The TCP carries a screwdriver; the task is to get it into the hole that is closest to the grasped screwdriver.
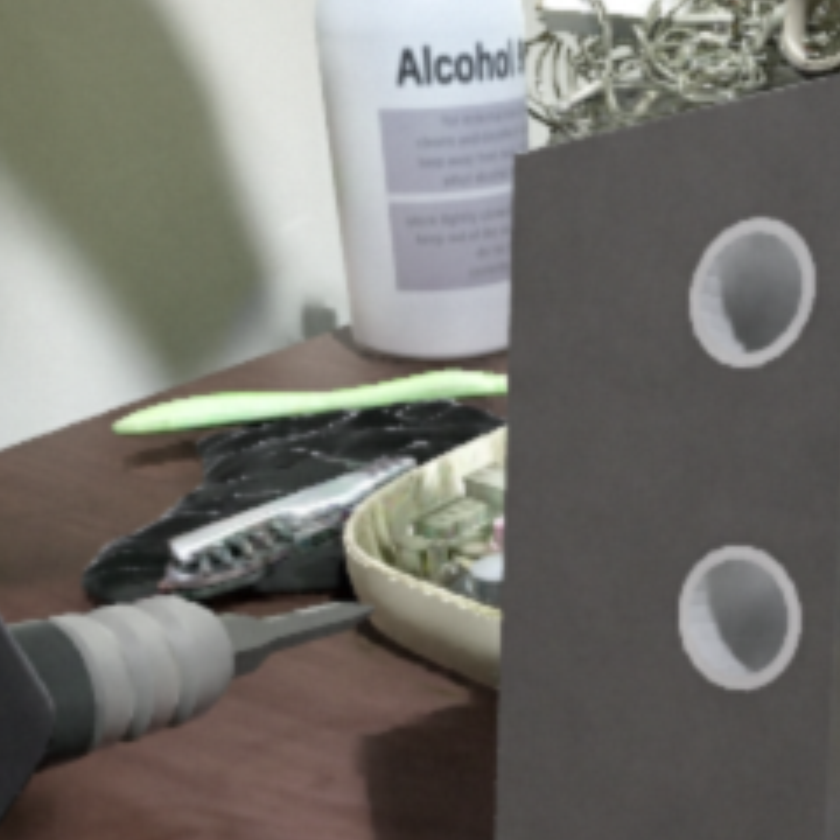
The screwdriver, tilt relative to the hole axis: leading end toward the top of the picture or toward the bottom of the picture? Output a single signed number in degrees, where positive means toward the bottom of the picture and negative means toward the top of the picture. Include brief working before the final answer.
Leading end at (372, 608)
20 mm back along its center line: (130, 671)
If it were straight, that would be at (104, 621)
The difference has a component of 51.0 px toward the bottom of the picture
At about 17.24 px/mm, that's 51.0 / 17.24 = 3.0 mm
Its tail end leans asin(3.0 / 20) = 9° that way, so its leading end points toward the top of the picture
Final answer: -9
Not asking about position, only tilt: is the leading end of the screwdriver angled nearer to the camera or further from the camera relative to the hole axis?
further
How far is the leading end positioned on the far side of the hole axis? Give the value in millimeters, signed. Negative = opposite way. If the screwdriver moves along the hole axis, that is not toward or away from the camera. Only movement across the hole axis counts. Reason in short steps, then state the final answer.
Leading end at (372, 608), hole at (737, 617)
Gap along the axis ≈ 35.0 mm
Pushed straight in, it lands at (665, 593)
Its miss has a component of 69.4 px further from the camera
Scale that way ≈ 9.07 px/mm
Offset = 69.4 / 9.07 = 7.7 mm
Final answer: +7.7
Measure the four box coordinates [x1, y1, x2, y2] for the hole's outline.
[689, 559, 788, 676]
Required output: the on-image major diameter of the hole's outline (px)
117 px
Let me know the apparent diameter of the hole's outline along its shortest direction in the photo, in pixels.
98 px
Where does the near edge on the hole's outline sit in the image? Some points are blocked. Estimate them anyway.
(788, 614)
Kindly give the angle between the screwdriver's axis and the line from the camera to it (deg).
45 degrees
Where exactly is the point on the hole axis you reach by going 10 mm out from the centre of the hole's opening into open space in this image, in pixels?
(670, 623)
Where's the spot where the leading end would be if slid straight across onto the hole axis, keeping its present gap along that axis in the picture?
(447, 641)
